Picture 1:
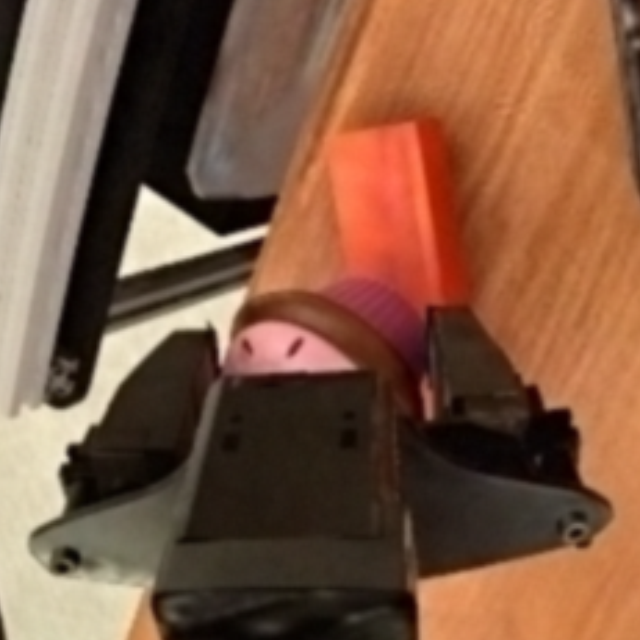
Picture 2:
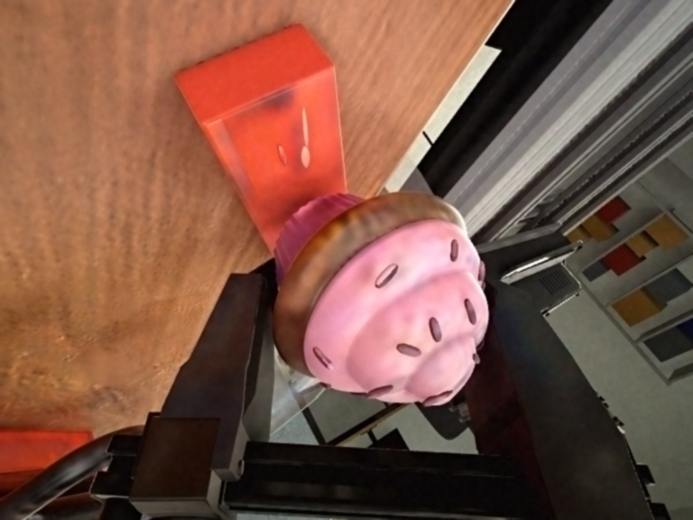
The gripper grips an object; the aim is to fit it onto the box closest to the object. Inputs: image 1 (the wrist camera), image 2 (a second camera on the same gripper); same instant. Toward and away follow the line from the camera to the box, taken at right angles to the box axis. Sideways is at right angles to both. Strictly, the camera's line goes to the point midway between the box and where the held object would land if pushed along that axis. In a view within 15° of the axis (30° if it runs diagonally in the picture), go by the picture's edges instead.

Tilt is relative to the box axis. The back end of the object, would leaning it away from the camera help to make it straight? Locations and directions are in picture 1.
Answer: No

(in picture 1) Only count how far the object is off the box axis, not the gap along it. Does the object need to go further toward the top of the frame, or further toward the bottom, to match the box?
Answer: Further toward the top

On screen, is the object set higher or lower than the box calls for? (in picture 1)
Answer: lower

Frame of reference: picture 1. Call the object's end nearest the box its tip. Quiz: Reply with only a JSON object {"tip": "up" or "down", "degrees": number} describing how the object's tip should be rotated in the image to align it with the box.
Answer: {"tip": "down", "degrees": 15.8}

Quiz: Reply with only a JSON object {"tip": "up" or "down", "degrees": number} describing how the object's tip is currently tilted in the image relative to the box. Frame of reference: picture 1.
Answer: {"tip": "up", "degrees": 15.8}
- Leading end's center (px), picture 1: (378, 326)
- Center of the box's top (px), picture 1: (396, 306)
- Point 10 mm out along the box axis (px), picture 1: (377, 315)
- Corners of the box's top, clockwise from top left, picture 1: (321, 136), (415, 119), (469, 472), (377, 468)
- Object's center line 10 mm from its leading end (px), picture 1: (357, 349)
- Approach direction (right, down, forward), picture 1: [0.57, -0.08, 0.82]
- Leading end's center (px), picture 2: (323, 241)
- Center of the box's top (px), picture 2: (306, 216)
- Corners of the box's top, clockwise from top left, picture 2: (199, 126), (336, 62), (354, 256), (292, 291)
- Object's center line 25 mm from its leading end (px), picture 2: (376, 299)
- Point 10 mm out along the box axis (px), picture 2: (323, 243)
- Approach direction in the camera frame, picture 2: [-0.50, -0.79, 0.36]
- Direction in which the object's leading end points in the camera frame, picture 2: [-0.53, -0.57, 0.63]
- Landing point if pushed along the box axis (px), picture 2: (305, 212)
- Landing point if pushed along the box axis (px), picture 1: (398, 315)
